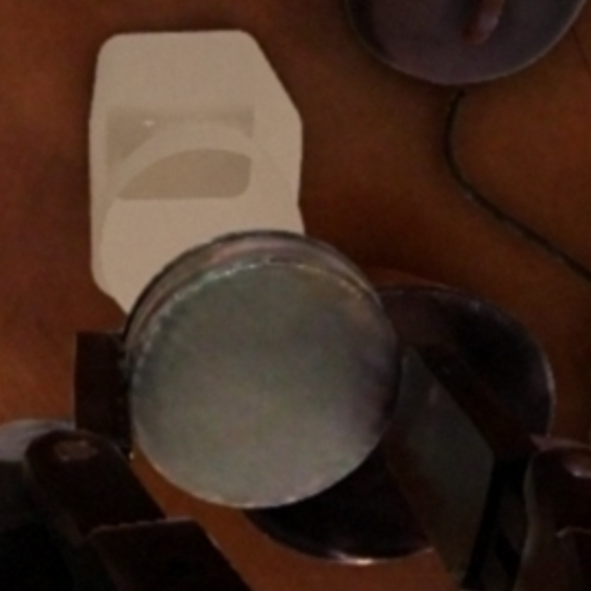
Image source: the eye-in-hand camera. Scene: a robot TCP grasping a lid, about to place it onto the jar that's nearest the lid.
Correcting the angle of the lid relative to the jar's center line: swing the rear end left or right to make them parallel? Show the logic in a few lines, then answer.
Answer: Leading end at [251, 359]
10 mm back along its center line: [262, 387]
If it were straight, that would be at [258, 390]
The difference has a component of 4.2 px right
At about 6.63 px/mm, that's 4.2 / 6.63 = 0.6 mm
Its rear end leans asin(0.6 / 10) = 3° that way, so its leading end points left
So: left
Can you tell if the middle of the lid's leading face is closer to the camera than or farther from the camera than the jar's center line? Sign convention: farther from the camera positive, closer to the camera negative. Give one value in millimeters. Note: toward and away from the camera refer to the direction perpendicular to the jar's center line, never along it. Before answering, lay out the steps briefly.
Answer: Leading end at [251, 359], jar at [201, 249]
Gap along the axis ≈ 31.7 mm
Pushed straight on, it lands at [232, 280]
Its miss has a component of 37.1 px farther from the camera
Scale that way ≈ 4.93 px/mm
Offset = 37.1 / 4.93 = 7.5 mm
So: 7.5
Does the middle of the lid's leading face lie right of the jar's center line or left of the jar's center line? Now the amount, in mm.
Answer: right, 4.3 mm
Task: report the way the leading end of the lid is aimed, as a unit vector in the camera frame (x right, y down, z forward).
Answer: [-0.01, -0.43, 0.90]
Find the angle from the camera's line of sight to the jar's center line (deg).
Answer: 23°
